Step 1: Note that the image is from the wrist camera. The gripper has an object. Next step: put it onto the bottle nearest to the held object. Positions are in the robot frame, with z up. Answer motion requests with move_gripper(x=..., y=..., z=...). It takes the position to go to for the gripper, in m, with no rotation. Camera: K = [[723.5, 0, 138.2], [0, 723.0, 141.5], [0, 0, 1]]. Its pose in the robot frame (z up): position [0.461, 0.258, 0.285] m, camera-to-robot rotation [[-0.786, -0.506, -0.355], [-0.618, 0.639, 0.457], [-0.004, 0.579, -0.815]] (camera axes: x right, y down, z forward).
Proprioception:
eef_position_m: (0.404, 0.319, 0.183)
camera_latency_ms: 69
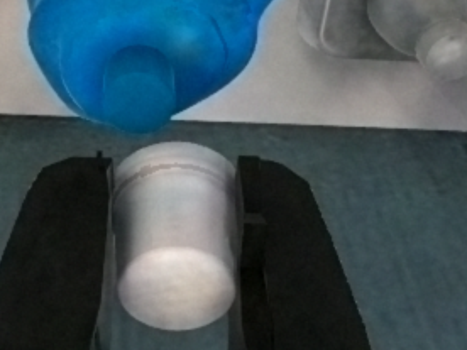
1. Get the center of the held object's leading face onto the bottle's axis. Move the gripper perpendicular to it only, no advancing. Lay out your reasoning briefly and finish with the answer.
Now at (0.404, 0.319, 0.183)
Move by (0.008, 0.001, 0.000)
x: 0.404 + 0.008 = 0.412
y: 0.319 + 0.001 = 0.320
z: 0.183 + 0.000 = 0.183
So: move_gripper(x=0.412, y=0.320, z=0.183)

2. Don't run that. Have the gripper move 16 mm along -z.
move_gripper(x=0.404, y=0.319, z=0.167)
